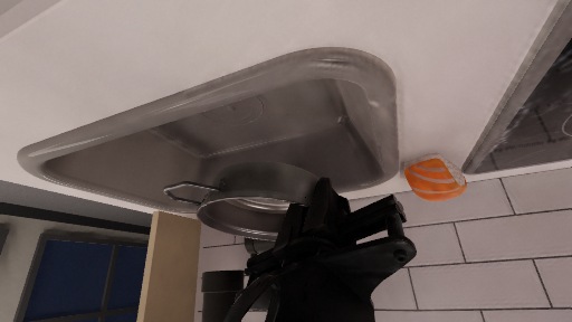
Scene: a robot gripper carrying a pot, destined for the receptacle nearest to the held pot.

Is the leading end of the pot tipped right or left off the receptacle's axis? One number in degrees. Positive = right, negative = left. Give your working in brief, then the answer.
Leading end at (270, 186)
30 mm back along its center line: (266, 224)
If it were straight, that would be at (271, 225)
The difference has a component of 5.5 px left
At about 1.36 px/mm, that's 5.5 / 1.36 = 4.0 mm
Its back end leans asin(4.0 / 30) = 8° that way, so its leading end points right
So: +8

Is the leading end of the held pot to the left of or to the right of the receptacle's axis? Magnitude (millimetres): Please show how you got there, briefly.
Leading end at (270, 186), receptacle at (231, 178)
Gap along the axis ≈ 6.6 mm
Pushed straight in, it lands at (270, 178)
Its miss has a component of 39.2 px right
Scale that way ≈ 1.29 px/mm
Offset = 39.2 / 1.29 = 30.4 mm
So: 30.4 mm right

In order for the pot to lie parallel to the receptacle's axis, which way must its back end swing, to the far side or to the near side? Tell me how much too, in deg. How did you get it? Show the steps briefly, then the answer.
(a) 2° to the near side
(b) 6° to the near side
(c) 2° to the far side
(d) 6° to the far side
If it were straight, the pot would be seen about 72° from end-on
It's seen about 66° from end-on
Its back end leans 72 - 66 = 6° to the near side, so its leading end points to the far side
So: d
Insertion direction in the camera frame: [-0.05, -0.92, 0.40]
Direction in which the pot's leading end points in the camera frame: [0.07, -0.86, 0.50]
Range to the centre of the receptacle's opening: 21.0 cm
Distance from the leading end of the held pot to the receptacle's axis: 30.5 mm
